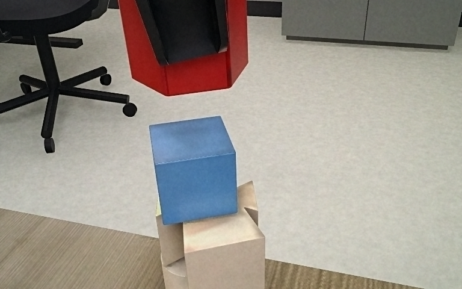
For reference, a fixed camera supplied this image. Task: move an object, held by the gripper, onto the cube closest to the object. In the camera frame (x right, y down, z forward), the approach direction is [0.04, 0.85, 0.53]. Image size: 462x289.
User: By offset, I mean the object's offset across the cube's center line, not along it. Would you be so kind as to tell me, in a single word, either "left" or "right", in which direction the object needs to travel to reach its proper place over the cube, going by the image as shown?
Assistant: left

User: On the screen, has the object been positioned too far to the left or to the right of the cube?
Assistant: It has been positioned too far to the right.

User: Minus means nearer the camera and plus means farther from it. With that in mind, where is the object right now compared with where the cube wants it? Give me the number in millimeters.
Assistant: +7.8 mm

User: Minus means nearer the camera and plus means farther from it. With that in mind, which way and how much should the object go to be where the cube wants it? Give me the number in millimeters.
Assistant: -7.8 mm
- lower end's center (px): (191, 71)
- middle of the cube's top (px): (190, 137)
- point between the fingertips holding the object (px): (183, 32)
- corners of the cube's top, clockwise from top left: (148, 124), (221, 114), (236, 152), (153, 164)
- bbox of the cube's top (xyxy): [148, 114, 236, 164]
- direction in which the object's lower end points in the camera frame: [0.05, 0.85, 0.53]
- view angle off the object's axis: 67°
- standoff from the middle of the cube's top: 24.5 mm
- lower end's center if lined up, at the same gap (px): (184, 80)
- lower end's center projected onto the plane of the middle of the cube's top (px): (196, 127)
